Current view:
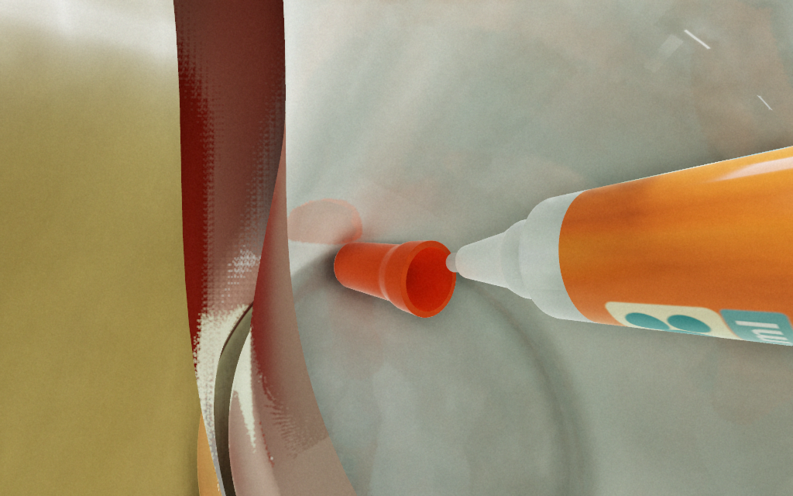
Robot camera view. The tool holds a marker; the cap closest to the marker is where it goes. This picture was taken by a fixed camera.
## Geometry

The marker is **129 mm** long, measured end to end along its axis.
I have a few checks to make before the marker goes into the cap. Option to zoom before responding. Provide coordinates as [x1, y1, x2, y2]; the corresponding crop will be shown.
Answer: [290, 100, 570, 380]
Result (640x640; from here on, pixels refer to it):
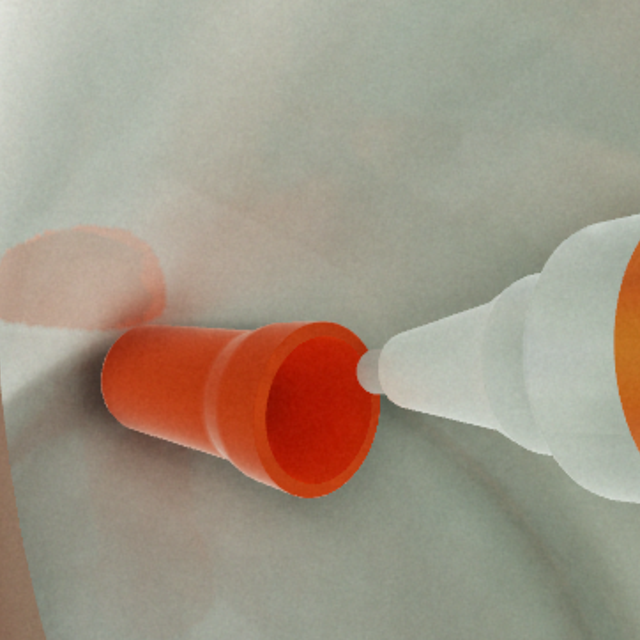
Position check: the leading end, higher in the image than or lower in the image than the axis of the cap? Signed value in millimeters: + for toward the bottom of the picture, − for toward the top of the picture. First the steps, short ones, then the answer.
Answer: Leading end at (368, 372), cap at (321, 410)
Gap along the axis ≈ 2.6 mm
Pushed straight in, it lands at (347, 369)
Its miss has a component of 44.6 px toward the top of the picture
Scale that way ≈ 11.49 px/mm
Offset = 44.6 / 11.49 = 3.9 mm
Answer: -3.9
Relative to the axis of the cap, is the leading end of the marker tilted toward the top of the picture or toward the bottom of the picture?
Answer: Down
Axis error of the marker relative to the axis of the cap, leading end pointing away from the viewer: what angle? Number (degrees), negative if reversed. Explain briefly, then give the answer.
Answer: Leading end at (368, 372)
20 mm back along its center line: (557, 363)
If it were straight, that would be at (591, 402)
The difference has a component of 31.5 px toward the viewer
At about 7.81 px/mm, that's 31.5 / 7.81 = 4.0 mm
Its tail end leans asin(4.0 / 20) = 12° that way, so its leading end points away from the viewer
Answer: 12
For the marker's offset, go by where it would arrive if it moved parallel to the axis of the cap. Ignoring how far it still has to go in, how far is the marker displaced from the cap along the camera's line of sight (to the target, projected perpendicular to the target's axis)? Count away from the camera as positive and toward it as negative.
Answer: +2.4 mm
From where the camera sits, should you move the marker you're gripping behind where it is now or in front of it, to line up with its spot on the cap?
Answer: In front
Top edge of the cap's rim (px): (333, 336)
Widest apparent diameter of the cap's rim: 148 px
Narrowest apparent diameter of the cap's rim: 104 px
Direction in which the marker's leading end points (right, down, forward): [-0.48, 0.06, 0.87]
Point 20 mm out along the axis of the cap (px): (530, 450)
